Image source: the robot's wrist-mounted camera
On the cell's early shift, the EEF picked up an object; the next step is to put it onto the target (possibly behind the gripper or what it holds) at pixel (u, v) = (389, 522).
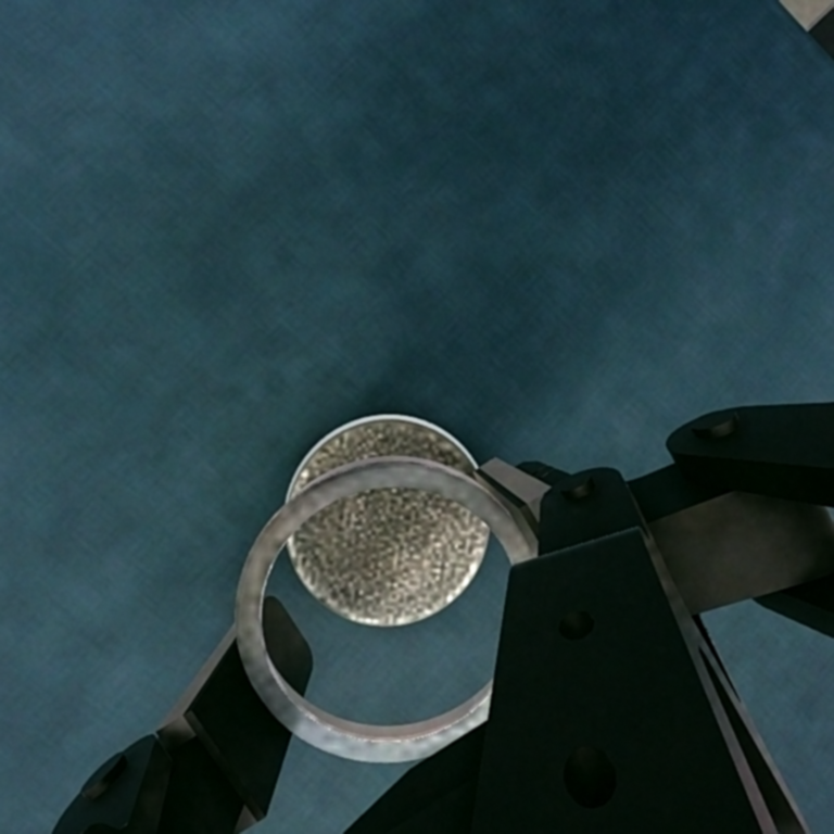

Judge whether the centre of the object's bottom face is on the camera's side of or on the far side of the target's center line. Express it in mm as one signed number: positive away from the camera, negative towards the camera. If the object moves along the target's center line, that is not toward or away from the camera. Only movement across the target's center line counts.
+11.6
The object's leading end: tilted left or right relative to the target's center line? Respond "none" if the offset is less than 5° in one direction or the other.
none
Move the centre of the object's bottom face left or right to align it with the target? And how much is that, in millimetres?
left, 0.1 mm
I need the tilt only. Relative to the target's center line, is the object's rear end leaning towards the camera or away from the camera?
away
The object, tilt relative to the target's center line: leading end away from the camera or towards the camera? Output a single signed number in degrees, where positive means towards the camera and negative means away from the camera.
+5
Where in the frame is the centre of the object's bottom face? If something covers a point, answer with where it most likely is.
(393, 595)
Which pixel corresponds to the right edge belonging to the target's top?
(491, 515)
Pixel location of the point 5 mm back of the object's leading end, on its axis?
(393, 608)
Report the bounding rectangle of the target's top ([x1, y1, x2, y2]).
[284, 420, 490, 626]
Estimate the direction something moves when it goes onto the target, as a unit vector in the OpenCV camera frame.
[-0.08, 0.04, 1.00]
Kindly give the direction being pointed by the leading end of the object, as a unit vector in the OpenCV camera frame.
[-0.06, -0.05, 1.00]
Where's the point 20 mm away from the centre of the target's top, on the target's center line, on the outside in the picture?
(390, 546)
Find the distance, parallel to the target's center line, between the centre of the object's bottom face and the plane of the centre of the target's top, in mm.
Can't tell exactly when looking along the axis: roughly 16 to 27 mm. A look from the side would settle it.
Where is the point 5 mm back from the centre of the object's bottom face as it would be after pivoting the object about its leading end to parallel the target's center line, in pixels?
(394, 606)
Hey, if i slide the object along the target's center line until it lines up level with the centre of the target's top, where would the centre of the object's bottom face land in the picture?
(392, 566)
